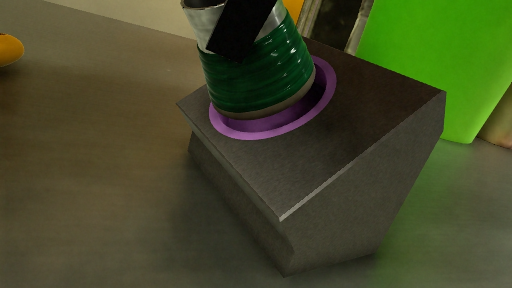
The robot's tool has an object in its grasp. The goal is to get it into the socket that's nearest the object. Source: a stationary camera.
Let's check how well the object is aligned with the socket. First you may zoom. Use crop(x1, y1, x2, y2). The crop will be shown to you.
crop(130, 0, 340, 210)
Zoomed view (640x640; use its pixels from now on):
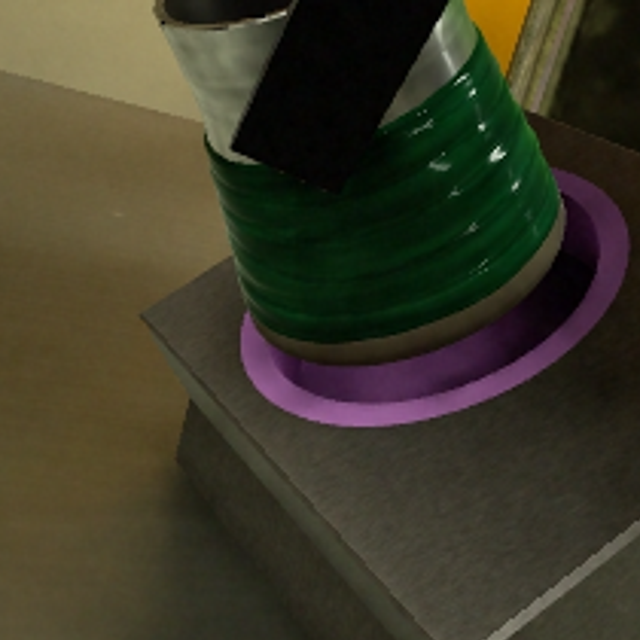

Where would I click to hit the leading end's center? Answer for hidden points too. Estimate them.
(402, 255)

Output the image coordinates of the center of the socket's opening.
(425, 279)

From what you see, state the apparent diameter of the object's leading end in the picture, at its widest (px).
330

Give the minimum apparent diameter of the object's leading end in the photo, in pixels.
183

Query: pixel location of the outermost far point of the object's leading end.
(374, 179)

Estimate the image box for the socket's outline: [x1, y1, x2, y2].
[265, 177, 599, 403]

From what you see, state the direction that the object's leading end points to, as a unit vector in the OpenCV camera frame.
[0.30, 0.68, 0.67]

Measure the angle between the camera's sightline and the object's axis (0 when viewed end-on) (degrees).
57

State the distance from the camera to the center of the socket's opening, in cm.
17.8 cm

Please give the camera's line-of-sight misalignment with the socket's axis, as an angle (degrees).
55

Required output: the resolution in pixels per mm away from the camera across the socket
3.3

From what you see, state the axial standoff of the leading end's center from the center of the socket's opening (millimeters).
2.7

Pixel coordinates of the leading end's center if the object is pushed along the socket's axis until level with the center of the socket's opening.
(407, 267)

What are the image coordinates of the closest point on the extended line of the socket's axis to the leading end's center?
(420, 267)

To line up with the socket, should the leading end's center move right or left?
Right

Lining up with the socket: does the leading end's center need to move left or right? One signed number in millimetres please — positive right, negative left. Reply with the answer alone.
2.2

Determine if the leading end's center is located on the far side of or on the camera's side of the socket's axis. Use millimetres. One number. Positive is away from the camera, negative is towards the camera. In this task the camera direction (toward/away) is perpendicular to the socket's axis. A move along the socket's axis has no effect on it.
5.7

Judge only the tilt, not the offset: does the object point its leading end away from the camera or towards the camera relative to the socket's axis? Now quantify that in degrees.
0°

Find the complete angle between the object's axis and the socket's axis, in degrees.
1
